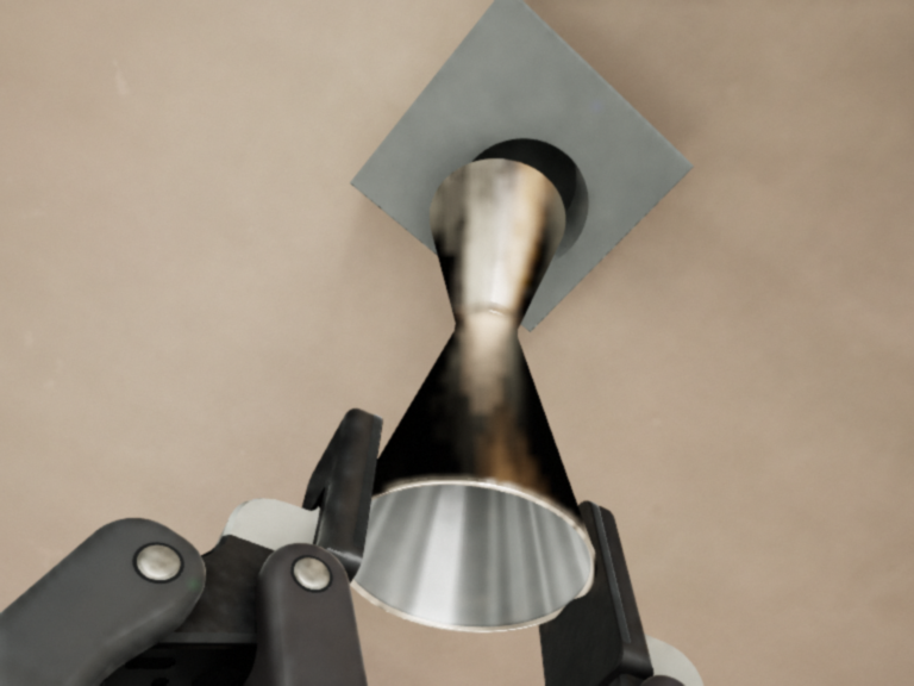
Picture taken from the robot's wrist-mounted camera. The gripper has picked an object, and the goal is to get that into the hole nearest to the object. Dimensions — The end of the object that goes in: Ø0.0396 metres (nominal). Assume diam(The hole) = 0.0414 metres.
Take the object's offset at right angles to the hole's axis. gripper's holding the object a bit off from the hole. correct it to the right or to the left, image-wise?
to the right
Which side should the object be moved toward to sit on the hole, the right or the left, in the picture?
right
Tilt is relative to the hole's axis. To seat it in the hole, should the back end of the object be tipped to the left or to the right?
right
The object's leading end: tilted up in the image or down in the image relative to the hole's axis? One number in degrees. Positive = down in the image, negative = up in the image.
-17
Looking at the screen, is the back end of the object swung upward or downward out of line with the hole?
downward
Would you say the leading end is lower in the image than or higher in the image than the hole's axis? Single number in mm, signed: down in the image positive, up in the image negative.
0
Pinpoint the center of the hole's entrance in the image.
(521, 206)
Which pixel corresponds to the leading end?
(497, 220)
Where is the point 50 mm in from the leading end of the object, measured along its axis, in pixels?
(486, 329)
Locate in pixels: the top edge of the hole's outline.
(523, 138)
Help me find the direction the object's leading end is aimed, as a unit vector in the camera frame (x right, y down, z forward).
[0.09, -0.65, 0.75]
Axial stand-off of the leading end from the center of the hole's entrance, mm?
Unclear when looking along the axis: about 9 to 33 mm. A side view would settle it.
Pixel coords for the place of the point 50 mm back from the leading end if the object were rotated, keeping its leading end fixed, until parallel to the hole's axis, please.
(498, 276)
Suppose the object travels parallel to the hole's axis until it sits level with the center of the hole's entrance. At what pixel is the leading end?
(496, 207)
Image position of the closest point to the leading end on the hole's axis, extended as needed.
(523, 219)
